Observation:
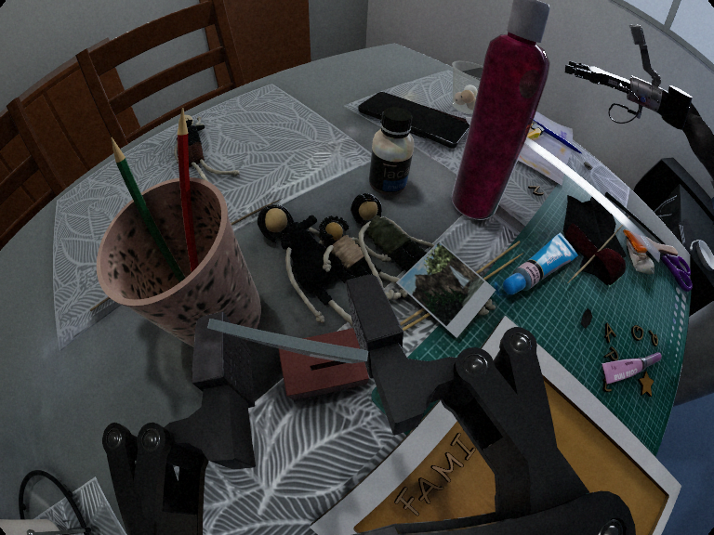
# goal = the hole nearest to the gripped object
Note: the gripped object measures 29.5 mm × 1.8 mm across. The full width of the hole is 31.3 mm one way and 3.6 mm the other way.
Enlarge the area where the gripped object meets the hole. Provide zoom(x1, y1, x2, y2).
zoom(290, 270, 430, 410)
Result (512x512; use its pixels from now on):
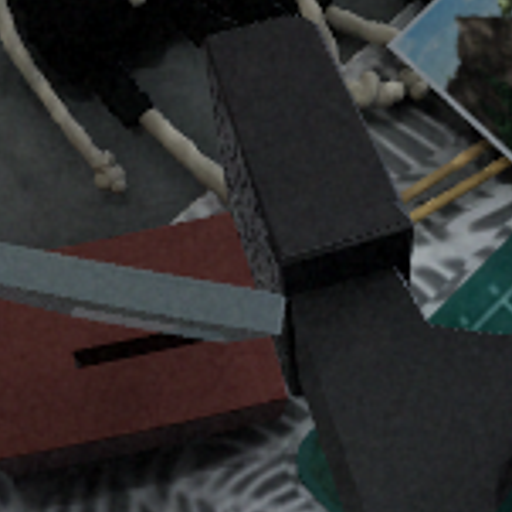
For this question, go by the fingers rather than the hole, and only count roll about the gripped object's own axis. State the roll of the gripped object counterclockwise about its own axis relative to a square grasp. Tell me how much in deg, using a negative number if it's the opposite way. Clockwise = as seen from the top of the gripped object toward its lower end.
-25
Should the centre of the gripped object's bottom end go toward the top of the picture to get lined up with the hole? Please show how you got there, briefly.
Lower end at (149, 325), hole at (152, 343)
Gap along the axis ≈ 5.3 mm
Pushed straight in, it lands at (150, 332)
Its miss has a component of 11.6 px toward the top of the picture
Scale that way ≈ 4.91 px/mm
Offset = 11.6 / 4.91 = 2.4 mm
=> no
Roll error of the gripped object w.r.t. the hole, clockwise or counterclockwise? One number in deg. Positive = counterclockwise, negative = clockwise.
-23
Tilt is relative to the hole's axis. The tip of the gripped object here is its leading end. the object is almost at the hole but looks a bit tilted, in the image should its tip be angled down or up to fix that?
its tip should be angled down.
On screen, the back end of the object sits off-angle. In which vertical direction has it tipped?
Down
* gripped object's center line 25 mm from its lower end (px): (142, 322)
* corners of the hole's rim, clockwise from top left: (72, 351), (227, 317), (232, 335), (75, 368)
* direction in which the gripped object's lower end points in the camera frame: [-0.03, 0.31, 0.95]
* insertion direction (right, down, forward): [-0.03, 0.52, 0.86]
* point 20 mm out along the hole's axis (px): (147, 318)
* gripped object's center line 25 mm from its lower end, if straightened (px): (142, 290)
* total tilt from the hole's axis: 13°
